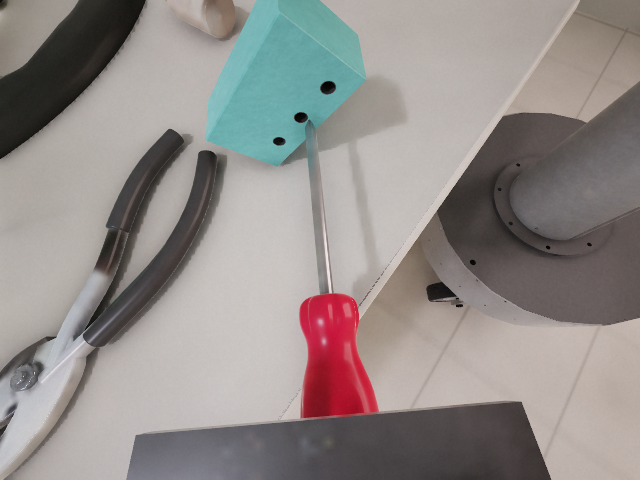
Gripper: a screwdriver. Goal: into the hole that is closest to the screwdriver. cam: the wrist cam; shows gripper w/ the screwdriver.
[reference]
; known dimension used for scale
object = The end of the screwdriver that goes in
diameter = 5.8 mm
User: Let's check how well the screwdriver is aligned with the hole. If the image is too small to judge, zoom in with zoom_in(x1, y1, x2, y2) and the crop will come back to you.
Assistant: zoom_in(270, 80, 370, 180)
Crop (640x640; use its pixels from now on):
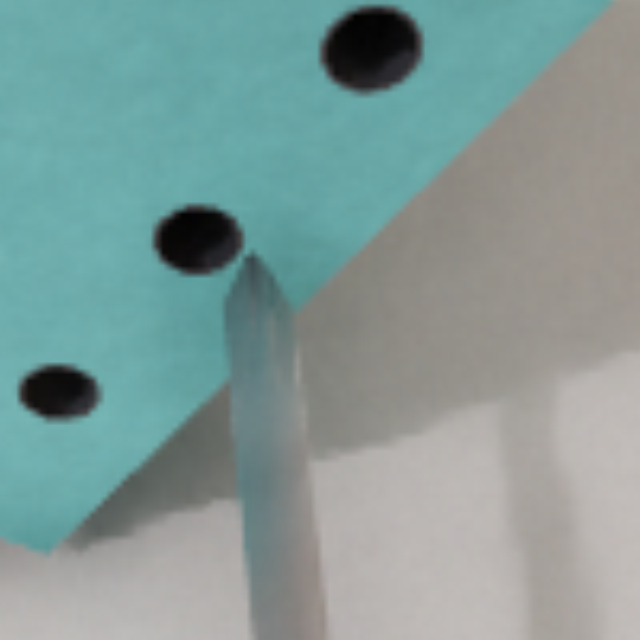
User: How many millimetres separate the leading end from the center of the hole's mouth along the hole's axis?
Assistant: 2.4 mm
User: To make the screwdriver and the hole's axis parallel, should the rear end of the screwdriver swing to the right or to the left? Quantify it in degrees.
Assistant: 0°
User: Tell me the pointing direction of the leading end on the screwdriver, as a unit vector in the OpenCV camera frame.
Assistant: [-0.09, -0.93, 0.35]
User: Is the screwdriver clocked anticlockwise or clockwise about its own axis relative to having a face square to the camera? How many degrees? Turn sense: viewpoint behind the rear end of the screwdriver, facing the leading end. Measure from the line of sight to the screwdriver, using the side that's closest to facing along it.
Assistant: Unclear from this view: somewhere between 25° anticlockwise and 53° anticlockwise. I'd look again from closer, or from another side.
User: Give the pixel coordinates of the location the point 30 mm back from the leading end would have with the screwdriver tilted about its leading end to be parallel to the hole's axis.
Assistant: (281, 568)
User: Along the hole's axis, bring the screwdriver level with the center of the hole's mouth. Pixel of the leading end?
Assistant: (251, 235)
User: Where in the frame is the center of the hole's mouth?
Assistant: (198, 240)
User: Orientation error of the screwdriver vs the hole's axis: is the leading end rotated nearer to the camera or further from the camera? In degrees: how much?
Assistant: Further, 1°
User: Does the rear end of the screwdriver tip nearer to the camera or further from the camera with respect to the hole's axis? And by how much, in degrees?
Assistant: Nearer, 1°
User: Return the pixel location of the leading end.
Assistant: (253, 258)
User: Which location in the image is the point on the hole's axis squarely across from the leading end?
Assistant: (199, 264)
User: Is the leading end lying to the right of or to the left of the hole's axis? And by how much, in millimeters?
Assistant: Right, 4.4 mm
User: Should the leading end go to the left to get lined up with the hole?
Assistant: Yes
